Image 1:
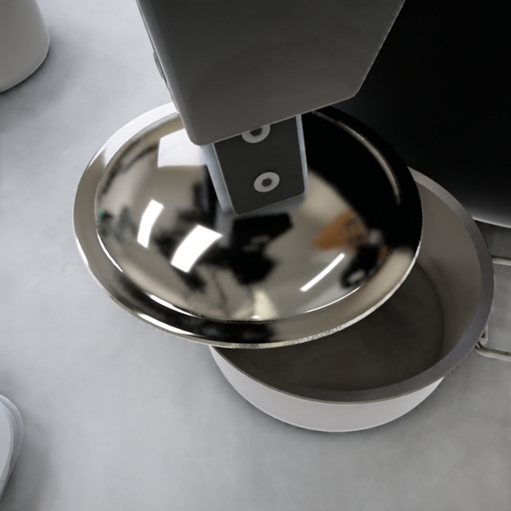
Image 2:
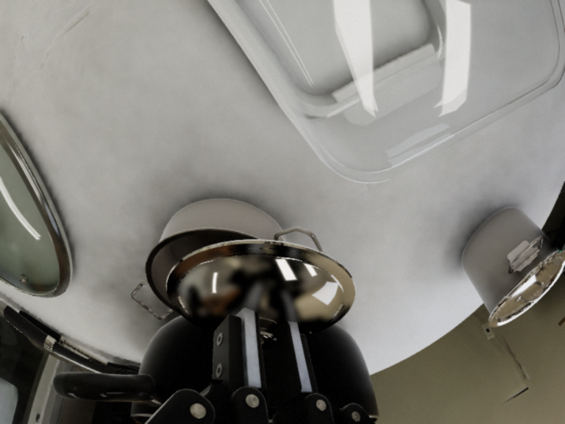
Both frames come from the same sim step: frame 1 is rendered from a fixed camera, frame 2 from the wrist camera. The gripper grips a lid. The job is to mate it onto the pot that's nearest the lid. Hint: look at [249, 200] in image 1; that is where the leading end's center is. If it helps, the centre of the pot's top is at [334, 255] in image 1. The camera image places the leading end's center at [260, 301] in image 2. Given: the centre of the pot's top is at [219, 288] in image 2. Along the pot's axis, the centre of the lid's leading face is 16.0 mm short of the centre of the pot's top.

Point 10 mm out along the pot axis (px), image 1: [336, 234]
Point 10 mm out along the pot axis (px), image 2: [218, 302]
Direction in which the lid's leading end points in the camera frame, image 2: [-0.03, -0.64, 0.77]
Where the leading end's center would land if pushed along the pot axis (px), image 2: [260, 278]
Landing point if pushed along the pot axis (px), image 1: [252, 235]
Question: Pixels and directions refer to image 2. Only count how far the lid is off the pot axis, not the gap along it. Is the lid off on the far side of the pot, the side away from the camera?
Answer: No
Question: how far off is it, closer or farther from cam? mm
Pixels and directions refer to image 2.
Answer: closer, 13 mm
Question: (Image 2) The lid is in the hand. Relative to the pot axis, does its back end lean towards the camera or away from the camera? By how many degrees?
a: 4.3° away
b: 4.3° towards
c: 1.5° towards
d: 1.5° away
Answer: a
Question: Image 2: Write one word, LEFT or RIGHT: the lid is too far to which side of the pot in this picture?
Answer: RIGHT
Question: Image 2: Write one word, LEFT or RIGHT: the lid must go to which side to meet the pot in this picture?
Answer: LEFT
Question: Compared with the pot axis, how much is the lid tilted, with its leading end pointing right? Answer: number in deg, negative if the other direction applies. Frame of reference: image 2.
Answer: +1.3
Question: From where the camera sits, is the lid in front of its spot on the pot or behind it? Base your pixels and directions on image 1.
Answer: behind
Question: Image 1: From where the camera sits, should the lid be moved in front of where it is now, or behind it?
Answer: in front
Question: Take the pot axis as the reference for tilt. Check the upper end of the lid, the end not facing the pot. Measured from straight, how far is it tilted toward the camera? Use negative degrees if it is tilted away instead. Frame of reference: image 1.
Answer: -2.1°
